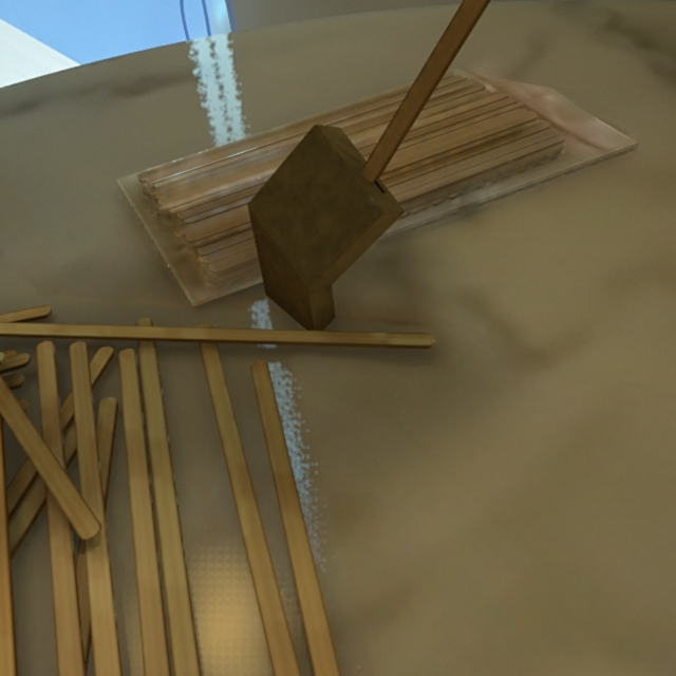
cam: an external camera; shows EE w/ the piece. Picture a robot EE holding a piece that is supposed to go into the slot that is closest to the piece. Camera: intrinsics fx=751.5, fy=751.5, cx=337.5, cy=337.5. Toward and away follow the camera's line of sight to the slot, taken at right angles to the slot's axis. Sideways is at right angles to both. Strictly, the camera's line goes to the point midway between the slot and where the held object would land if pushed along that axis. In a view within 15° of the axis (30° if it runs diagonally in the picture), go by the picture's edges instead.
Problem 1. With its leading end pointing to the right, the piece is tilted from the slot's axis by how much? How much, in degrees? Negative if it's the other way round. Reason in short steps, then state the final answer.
Leading end at (367, 178)
30 mm back along its center line: (428, 78)
If it were straight, that would be at (450, 90)
The difference has a component of 23.2 px to the left
At about 4.33 px/mm, that's 23.2 / 4.33 = 5.4 mm
Its rear end leans asin(5.4 / 30) = 10° that way, so its leading end points to the right
Final answer: +10

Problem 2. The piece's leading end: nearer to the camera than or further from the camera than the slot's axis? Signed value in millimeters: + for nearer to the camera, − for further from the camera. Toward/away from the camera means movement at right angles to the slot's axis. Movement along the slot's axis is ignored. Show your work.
Leading end at (367, 178), slot at (377, 184)
Gap along the axis ≈ 1.1 mm
Pushed straight in, it lands at (364, 181)
Its miss has a component of 7.0 px nearer to the camera
Scale that way ≈ 1.41 px/mm
Offset = 7.0 / 1.41 = 5.0 mm
Final answer: +5.0

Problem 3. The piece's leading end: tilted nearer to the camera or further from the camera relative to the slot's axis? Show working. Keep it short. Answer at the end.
If it were straight, the piece would be seen about 69° from end-on
It's seen about 62° from end-on
Its rear end leans 69 - 62 = 7° nearer to the camera, so its leading end points further from the camera
Final answer: Further

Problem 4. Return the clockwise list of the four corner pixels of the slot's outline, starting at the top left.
(369, 176), (373, 176), (386, 193), (382, 193)

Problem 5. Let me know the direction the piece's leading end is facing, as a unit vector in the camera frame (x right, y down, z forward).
[-0.45, 0.63, 0.63]
